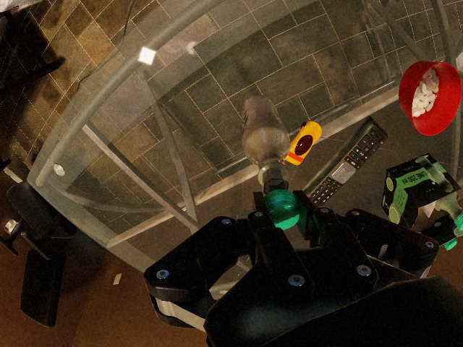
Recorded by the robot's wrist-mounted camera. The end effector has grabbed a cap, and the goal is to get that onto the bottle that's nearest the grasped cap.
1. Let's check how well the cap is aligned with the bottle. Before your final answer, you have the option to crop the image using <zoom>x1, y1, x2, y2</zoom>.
<zoom>220, 140, 320, 240</zoom>
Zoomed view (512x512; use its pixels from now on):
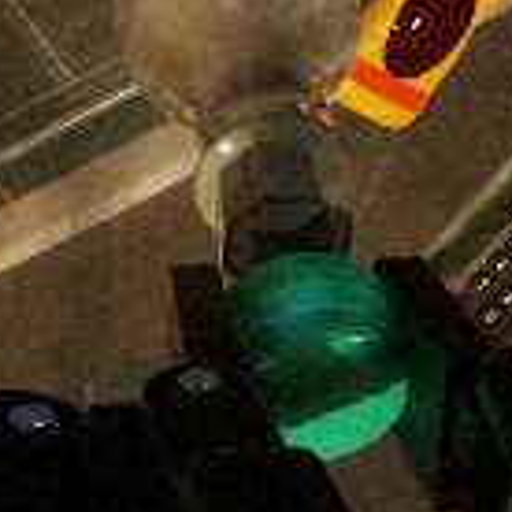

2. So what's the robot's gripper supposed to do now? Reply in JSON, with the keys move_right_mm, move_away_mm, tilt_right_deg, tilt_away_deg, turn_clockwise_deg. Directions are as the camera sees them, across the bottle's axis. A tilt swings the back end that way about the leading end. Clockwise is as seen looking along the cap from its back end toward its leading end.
{"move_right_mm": 0.1, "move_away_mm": -3.1, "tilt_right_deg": -1, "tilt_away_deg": 1, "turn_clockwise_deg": 0}

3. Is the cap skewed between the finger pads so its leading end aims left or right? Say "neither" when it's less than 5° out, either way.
neither
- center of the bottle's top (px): (287, 246)
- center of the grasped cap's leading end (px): (300, 318)
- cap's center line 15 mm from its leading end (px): (317, 395)
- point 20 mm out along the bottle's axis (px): (305, 343)
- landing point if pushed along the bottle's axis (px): (290, 261)
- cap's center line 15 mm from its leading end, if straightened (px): (314, 397)
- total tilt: 2°
